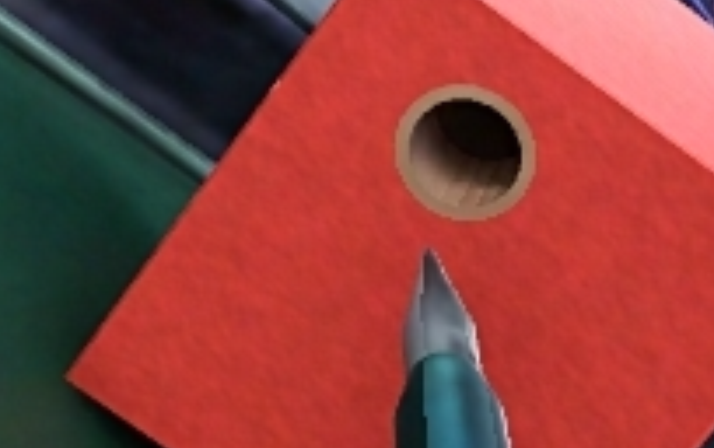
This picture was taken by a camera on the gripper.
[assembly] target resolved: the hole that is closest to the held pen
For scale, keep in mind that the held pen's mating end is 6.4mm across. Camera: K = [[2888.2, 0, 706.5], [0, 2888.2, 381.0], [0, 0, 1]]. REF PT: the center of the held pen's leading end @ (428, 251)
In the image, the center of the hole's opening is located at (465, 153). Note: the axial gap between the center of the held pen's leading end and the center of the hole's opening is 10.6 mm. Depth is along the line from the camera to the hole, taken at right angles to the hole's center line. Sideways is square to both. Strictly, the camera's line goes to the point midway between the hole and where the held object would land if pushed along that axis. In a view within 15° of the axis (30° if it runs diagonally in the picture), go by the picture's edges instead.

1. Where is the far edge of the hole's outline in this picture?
(440, 200)
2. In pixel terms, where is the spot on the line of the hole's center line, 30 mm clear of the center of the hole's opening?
(405, 264)
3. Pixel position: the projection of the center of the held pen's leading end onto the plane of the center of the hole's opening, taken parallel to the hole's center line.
(448, 213)
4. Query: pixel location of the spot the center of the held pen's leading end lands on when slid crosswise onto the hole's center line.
(445, 190)
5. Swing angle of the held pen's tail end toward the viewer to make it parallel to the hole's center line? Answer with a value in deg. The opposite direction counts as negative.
2.9
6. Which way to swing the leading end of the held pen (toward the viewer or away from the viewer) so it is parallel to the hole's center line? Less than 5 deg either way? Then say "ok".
ok
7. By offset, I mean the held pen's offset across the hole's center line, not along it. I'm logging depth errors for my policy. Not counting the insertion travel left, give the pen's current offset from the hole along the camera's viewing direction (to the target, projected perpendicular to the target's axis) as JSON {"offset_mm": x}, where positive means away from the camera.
{"offset_mm": 6.4}
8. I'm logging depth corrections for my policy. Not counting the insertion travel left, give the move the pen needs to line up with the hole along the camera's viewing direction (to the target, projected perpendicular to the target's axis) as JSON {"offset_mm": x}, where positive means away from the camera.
{"offset_mm": -6.4}
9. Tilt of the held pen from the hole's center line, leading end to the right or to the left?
Left
